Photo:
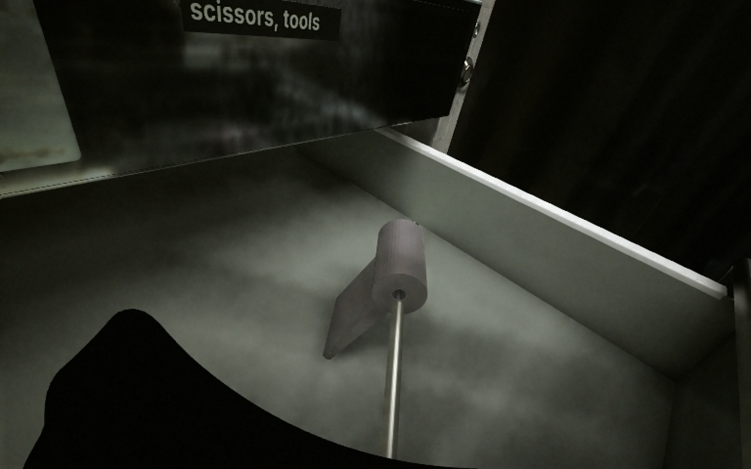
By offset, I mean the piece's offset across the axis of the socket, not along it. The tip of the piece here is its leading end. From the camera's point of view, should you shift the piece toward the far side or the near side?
The far side

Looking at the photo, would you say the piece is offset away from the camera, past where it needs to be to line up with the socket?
No
